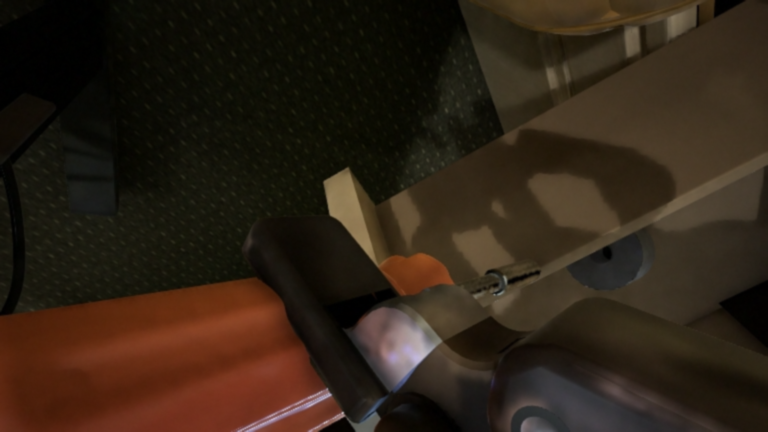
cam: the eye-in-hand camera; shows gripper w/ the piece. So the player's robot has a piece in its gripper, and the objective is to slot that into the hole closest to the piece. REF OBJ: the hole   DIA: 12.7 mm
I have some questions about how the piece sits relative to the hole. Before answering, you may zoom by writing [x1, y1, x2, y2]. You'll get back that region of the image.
[490, 180, 650, 340]
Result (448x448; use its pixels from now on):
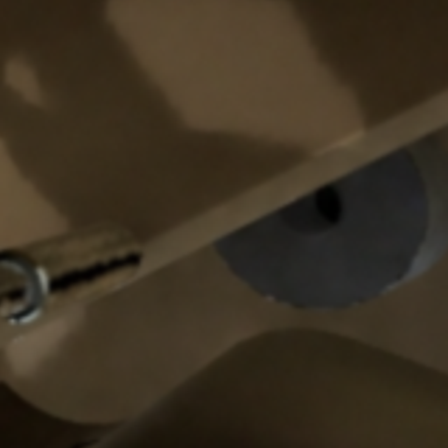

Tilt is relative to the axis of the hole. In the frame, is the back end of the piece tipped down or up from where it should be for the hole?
down

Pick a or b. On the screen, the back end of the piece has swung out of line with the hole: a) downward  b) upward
a

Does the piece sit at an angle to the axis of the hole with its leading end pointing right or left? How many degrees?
left, 1.5 deg

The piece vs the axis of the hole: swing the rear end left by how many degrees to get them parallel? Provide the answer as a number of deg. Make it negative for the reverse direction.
1.5

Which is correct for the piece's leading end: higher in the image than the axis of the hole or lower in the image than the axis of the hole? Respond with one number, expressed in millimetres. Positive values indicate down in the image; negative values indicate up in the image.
1
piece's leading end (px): (136, 244)
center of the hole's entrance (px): (308, 206)
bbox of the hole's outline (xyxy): [277, 177, 340, 235]
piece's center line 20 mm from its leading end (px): (88, 260)
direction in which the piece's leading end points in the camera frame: [0.63, -0.02, 0.77]
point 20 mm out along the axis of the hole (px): (282, 211)

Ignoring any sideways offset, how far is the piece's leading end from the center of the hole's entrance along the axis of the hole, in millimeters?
Unclear from nearly end-on: roughly 80 to 110 mm. A look from the side would help.
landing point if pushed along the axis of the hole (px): (302, 209)
